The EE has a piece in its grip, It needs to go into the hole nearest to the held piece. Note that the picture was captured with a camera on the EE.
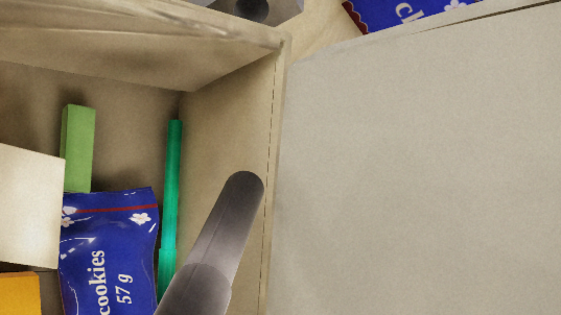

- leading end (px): (244, 188)
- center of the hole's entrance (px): (251, 10)
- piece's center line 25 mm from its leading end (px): (231, 220)
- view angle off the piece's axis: 27.0°
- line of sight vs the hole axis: 39.7°
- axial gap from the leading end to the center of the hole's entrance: 100.2 mm
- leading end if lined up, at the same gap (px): (236, 199)
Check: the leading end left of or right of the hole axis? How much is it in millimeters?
3.0 mm right
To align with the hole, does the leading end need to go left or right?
left
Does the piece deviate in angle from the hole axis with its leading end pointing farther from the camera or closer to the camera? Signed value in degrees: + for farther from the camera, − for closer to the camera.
32.1
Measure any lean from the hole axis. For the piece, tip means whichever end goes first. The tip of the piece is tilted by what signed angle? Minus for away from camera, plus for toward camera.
-32.1°
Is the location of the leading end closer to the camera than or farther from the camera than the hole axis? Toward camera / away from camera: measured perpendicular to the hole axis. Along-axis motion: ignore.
closer
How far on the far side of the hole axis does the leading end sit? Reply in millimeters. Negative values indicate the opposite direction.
-8.4
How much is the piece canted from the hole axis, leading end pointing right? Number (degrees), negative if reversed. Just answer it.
9.2
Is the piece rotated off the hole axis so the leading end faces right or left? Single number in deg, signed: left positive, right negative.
-9.2
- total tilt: 33.3°
